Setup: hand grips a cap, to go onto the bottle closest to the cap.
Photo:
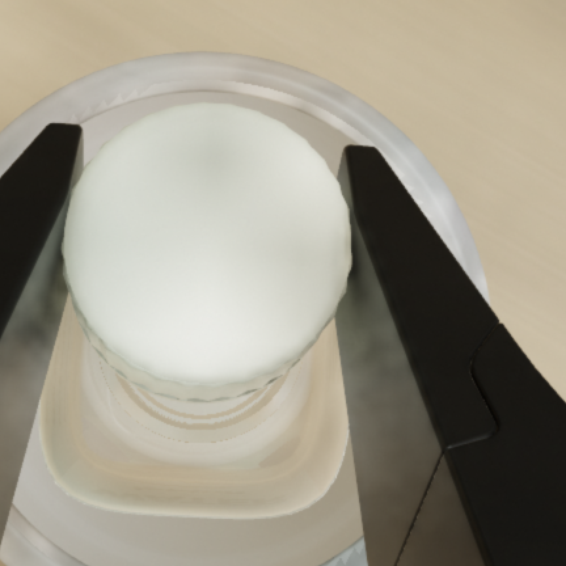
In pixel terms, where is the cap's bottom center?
(203, 270)

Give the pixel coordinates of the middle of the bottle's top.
(203, 333)

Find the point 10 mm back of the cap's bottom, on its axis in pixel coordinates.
(206, 254)

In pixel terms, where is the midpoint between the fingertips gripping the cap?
(227, 151)

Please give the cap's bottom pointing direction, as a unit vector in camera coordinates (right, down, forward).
[-0.13, 0.28, 0.95]

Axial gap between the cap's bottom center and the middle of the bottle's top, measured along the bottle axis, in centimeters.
Hard to tell when looking along the axis: probably 0.30 to 2.20 cm. A side view would settle it.

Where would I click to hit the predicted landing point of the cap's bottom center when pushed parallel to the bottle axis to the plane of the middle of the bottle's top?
(202, 276)

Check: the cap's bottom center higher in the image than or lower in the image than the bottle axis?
higher

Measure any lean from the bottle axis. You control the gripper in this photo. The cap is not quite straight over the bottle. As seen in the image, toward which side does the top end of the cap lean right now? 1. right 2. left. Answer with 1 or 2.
1

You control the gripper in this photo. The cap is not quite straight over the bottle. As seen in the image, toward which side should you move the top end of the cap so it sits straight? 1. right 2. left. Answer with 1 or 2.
2

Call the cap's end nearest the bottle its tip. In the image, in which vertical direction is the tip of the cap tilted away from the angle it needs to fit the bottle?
Down

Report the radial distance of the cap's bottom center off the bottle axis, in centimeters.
0.74
